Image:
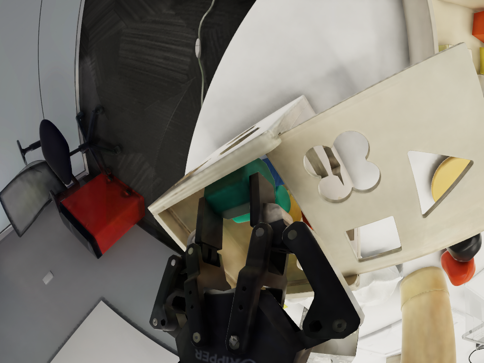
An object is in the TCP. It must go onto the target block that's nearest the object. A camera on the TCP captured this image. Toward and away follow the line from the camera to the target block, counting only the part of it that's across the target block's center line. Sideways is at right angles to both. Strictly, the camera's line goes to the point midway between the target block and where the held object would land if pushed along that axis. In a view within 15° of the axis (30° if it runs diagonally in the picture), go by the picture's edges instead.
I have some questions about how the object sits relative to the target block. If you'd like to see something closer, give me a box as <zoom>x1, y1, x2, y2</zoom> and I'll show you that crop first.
<zoom>220, 100, 340, 220</zoom>
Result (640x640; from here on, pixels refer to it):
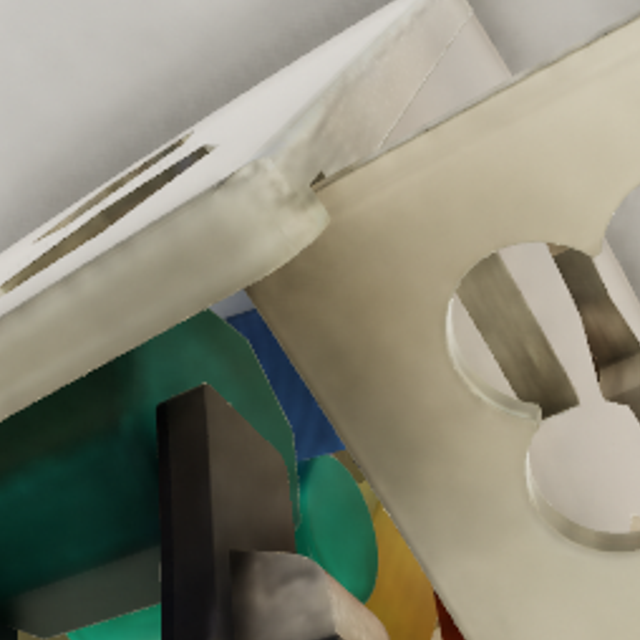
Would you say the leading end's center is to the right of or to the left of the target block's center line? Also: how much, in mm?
7.4 mm left
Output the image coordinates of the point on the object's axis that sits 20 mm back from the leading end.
x=104, y=475
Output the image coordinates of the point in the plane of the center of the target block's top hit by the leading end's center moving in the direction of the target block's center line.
x=214, y=363
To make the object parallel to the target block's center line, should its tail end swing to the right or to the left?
right
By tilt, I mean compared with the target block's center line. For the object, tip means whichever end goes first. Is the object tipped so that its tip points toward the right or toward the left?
Its tip points toward the right.
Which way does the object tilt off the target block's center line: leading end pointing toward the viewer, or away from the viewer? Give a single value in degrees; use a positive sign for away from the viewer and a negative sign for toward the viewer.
+6
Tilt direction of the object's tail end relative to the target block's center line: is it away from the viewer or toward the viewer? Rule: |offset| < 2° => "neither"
toward
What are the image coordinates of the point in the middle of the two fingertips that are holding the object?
x=81, y=481
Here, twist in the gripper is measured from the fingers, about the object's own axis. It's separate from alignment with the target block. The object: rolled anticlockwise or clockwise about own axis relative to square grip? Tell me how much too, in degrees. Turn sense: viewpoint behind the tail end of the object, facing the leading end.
1° anticlockwise
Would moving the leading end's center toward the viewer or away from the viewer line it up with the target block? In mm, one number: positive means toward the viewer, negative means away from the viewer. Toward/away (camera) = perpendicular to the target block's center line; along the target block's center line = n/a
-2.5
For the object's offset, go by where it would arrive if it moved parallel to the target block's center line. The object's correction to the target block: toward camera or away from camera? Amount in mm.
Away from camera, 2.5 mm.
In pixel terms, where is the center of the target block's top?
x=243, y=397
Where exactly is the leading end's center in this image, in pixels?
x=167, y=430
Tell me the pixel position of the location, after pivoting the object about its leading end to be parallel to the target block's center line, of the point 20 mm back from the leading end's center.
x=117, y=499
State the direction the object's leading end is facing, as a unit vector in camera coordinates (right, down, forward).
[0.48, -0.32, 0.82]
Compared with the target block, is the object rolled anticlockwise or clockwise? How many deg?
8° anticlockwise
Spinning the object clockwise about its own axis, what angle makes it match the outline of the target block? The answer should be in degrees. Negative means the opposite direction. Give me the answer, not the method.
+8
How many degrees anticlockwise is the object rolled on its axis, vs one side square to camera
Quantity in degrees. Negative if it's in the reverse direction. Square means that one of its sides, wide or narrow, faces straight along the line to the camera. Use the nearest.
-11
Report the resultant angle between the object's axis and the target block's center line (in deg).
11
